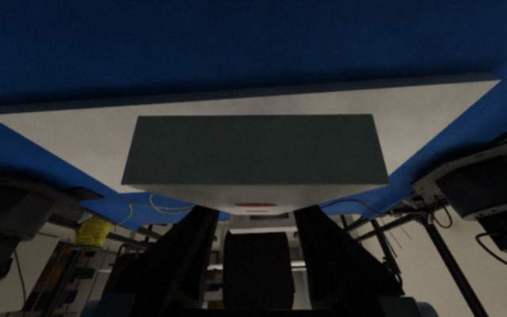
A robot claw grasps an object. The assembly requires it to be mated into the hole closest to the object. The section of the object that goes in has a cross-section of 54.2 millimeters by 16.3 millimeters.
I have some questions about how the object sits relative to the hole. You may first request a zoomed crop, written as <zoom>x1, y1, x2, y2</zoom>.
<zoom>160, 80, 350, 270</zoom>
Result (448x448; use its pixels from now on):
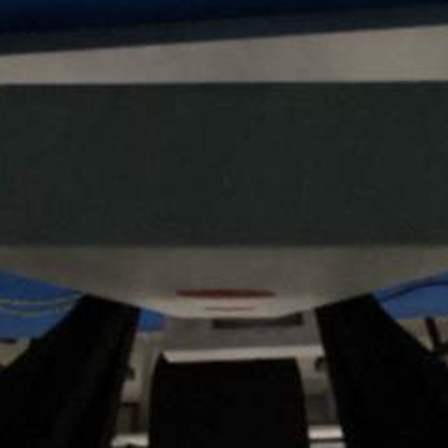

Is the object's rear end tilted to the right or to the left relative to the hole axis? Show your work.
Leading end at (228, 303)
50 mm back along its center line: (227, 296)
If it were straight, that would be at (225, 268)
The difference has a component of 3.0 px to the right
At about 2.08 px/mm, that's 3.0 / 2.08 = 1.4 mm
Its rear end leans asin(1.4 / 50) = 2° that way, so its leading end points to the left
=> Right

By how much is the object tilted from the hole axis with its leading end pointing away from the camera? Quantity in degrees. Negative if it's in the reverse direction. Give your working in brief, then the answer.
If it were straight, the object would be seen about 19° from end-on
It's seen about 3° from end-on
Its rear end leans 19 - 3 = 16° nearer to the camera, so its leading end points further from the camera
=> 16

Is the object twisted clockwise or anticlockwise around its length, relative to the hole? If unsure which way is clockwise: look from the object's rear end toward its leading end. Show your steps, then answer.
Across its leading end, its midline runs from (181, 303) to (274, 303)
Matched to the hole, that would run from (181, 305) to (274, 301)
So it's rolled about 2° clockwise
=> Clockwise

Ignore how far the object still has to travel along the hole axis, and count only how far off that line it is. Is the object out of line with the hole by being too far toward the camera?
Yes

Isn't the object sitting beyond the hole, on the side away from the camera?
No
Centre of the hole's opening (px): (256, 311)
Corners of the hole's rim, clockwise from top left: (210, 297), (299, 293), (303, 325), (211, 329)
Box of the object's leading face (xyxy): [181, 289, 274, 318]
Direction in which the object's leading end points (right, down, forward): [0.02, 0.33, 0.94]

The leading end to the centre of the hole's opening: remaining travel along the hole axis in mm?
Can't tell exactly from this far: roughly 5 to 34 mm. A closer look would help.
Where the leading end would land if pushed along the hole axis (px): (228, 317)
